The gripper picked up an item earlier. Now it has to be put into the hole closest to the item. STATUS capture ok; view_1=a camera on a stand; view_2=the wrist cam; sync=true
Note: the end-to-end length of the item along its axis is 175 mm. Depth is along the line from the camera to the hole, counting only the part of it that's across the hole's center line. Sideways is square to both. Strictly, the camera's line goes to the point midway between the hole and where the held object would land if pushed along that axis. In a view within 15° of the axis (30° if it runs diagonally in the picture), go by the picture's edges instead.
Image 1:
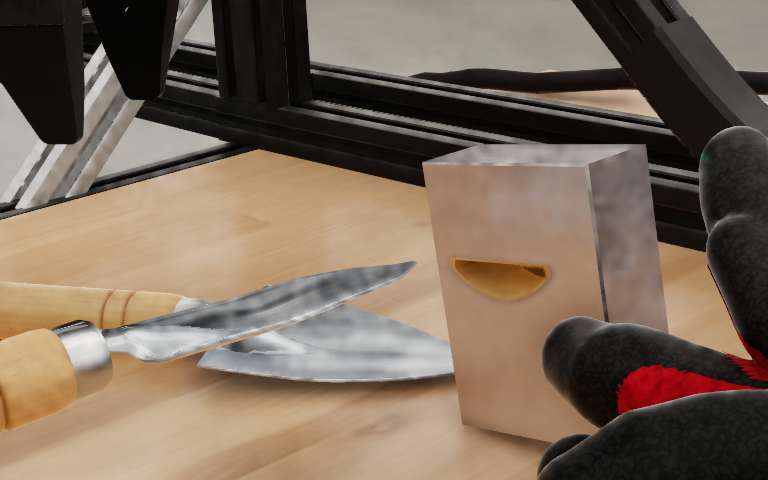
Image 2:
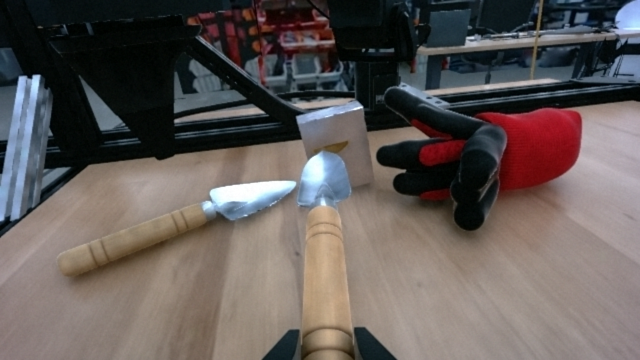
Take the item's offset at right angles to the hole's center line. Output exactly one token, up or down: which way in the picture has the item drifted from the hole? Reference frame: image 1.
up

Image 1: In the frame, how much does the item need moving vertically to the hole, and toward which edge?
11 mm, toward the bottom edge

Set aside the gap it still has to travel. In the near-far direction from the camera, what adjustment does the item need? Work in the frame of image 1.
Move it nearer the camera.

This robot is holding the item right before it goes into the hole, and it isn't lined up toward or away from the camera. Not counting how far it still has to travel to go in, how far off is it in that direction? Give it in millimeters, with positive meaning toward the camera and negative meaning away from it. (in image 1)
-5 mm

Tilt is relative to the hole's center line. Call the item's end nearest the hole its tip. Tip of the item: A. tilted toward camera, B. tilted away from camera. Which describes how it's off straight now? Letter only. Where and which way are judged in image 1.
A
